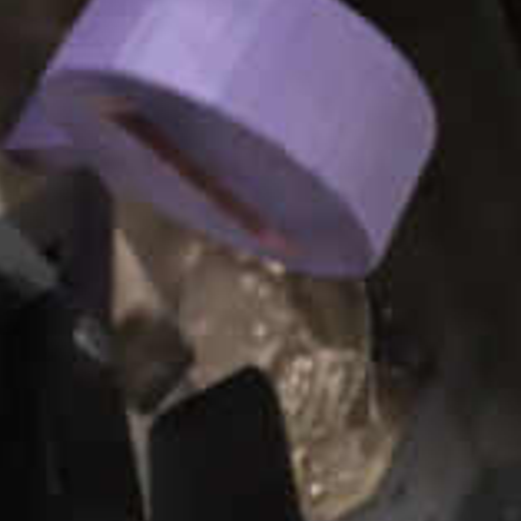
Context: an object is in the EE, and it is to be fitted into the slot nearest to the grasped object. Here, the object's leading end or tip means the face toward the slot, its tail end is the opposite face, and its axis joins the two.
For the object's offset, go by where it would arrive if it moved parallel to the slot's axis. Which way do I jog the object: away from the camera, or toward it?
away

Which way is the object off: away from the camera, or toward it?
toward

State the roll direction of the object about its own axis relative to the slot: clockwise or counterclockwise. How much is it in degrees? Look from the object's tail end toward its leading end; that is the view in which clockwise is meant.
clockwise, 20.8°

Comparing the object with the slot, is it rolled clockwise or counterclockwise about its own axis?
clockwise

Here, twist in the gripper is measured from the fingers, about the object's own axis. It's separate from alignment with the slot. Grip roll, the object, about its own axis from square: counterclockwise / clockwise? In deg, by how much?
clockwise, 24.5°

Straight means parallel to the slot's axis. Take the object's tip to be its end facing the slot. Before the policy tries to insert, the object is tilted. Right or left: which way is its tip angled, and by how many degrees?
Right, 11.1 degrees

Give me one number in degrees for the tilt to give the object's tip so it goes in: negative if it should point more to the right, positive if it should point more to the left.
+11.1°

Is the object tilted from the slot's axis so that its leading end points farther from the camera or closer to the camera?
farther

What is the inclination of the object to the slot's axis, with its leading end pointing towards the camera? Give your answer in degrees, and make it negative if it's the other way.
-4.0
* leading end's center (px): (145, 286)
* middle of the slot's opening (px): (203, 182)
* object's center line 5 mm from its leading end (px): (123, 311)
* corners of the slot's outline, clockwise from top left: (103, 113), (137, 112), (292, 246), (255, 239)
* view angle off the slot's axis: 72.8°
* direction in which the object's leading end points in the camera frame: [0.64, -0.75, 0.14]
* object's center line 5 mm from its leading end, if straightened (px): (128, 315)
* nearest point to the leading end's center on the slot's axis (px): (141, 293)
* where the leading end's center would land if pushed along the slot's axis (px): (210, 167)
